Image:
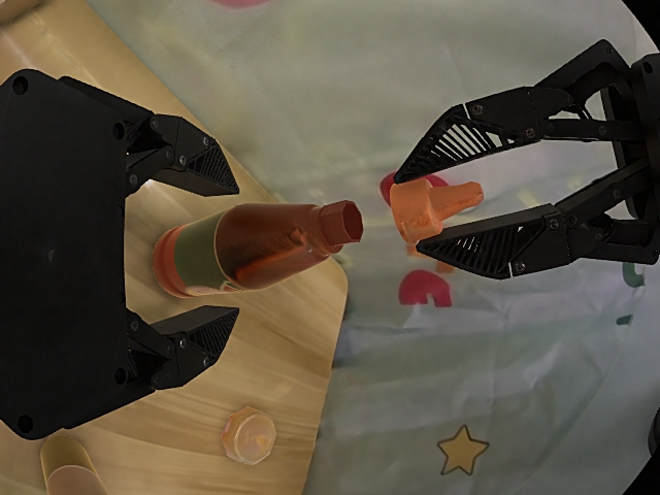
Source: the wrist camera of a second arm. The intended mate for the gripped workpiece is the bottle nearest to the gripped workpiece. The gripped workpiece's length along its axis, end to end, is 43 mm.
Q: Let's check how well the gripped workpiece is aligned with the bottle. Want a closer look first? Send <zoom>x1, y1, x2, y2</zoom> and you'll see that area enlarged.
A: <zoom>290, 90, 510, 310</zoom>
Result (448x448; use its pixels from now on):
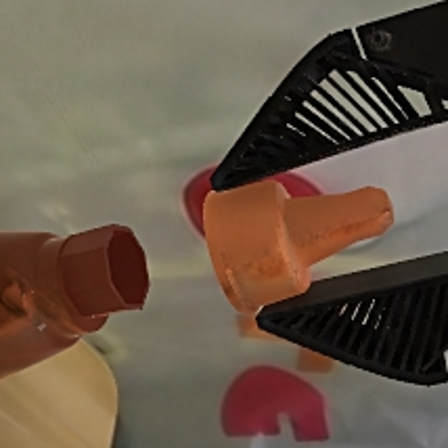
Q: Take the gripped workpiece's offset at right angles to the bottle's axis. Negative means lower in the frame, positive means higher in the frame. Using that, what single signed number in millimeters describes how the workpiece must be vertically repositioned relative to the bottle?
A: +1.9 mm
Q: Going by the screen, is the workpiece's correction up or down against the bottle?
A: The correction is up on the screen.
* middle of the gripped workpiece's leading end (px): (229, 253)
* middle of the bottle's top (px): (128, 267)
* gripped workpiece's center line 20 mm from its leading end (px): (304, 231)
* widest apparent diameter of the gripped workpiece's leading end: 129 px
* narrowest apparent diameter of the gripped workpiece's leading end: 37 px
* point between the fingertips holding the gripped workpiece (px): (248, 246)
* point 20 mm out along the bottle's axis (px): (195, 252)
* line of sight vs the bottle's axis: 62 degrees
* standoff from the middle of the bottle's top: 28.9 mm
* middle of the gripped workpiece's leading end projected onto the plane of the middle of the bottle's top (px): (130, 273)
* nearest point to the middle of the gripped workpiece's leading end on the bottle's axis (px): (227, 245)
